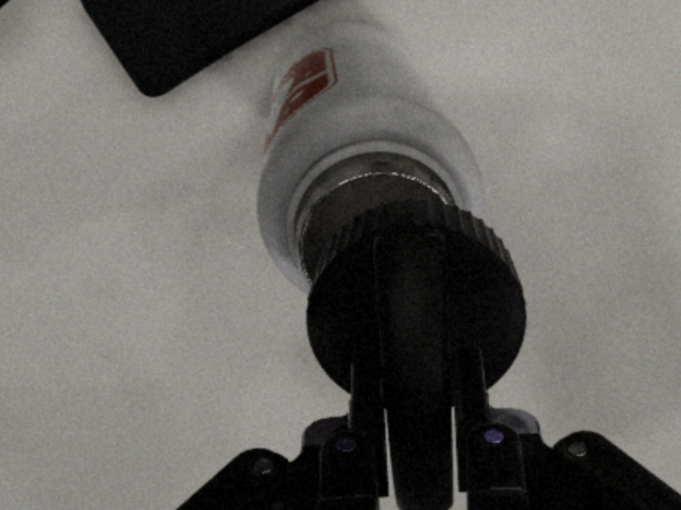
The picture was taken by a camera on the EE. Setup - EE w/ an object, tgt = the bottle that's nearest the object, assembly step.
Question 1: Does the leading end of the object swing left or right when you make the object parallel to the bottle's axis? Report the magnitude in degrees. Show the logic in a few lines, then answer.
Leading end at (415, 291)
50 mm back along its center line: (418, 381)
If it were straight, that would be at (439, 377)
The difference has a component of 21.5 px left
At about 3.6 px/mm, that's 21.5 / 3.6 = 6.0 mm
Its tail end leans asin(6.0 / 50) = 7° that way, so its leading end points right
So: left, 7°
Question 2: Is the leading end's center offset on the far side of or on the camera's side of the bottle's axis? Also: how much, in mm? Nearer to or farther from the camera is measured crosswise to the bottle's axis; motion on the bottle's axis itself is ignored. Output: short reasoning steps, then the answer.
Leading end at (415, 291), bottle at (380, 248)
Gap along the axis ≈ 17.8 mm
Pushed straight on, it lands at (408, 267)
Its miss has a component of 24.8 px away from the camera
Scale that way ≈ 2.53 px/mm
Offset = 24.8 / 2.53 = 9.8 mm
So: far side, 9.8 mm
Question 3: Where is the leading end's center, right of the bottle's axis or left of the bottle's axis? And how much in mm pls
right, 8.1 mm
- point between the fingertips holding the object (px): (418, 377)
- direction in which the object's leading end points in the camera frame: [0.00, -0.51, 0.86]
